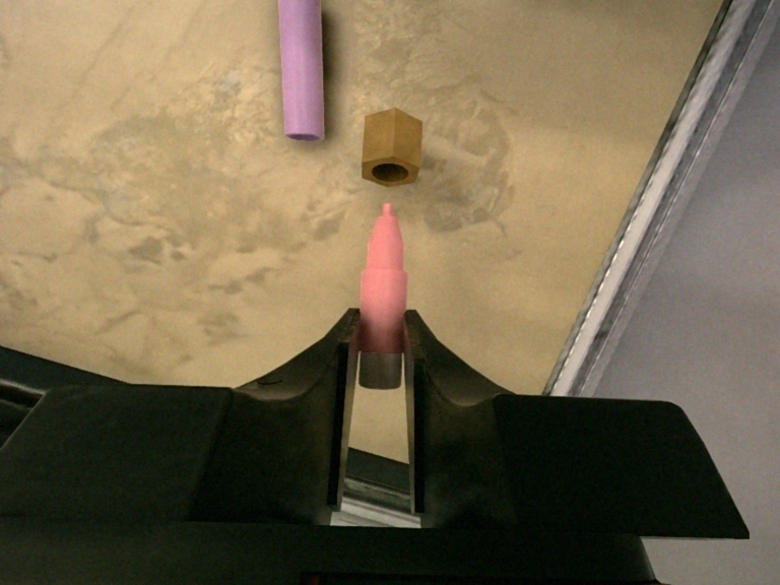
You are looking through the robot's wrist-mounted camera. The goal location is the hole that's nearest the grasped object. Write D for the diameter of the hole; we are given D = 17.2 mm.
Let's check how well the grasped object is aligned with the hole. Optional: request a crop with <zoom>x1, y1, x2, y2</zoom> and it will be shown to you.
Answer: <zoom>290, 100, 490, 300</zoom>
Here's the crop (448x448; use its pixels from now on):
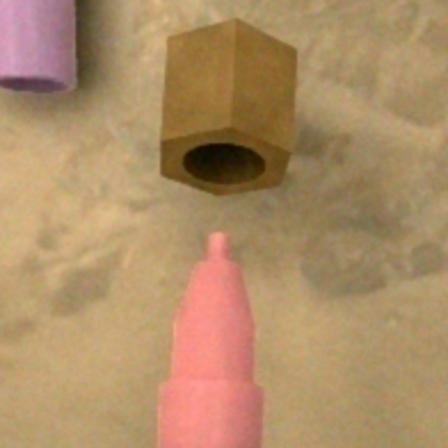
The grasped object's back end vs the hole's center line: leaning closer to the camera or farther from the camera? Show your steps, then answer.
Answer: Leading end at (219,232)
30 mm back along its center line: (212,383)
If it were straight, that would be at (211,382)
The difference has a component of 1.3 px farther from the camera
At about 1.11 px/mm, that's 1.3 / 1.11 = 1.2 mm
Its back end leans asin(1.2 / 30) = 2° that way, so its leading end points closer to the camera
Answer: Farther
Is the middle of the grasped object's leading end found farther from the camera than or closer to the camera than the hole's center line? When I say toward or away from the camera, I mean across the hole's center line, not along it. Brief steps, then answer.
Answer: Leading end at (219,232), hole at (224,164)
Gap along the axis ≈ 16.7 mm
Pushed straight in, it lands at (224,152)
Its miss has a component of 12.0 px closer to the camera
Scale that way ≈ 2.47 px/mm
Offset = 12.0 / 2.47 = 4.9 mm
Answer: Closer
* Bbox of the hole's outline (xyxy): [181, 143, 266, 184]
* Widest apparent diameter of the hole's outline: 84 px
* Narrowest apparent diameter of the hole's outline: 41 px
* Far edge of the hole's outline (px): (222,184)
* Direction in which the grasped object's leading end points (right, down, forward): [0.04, -0.99, 0.11]
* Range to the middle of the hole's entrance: 16.8 cm
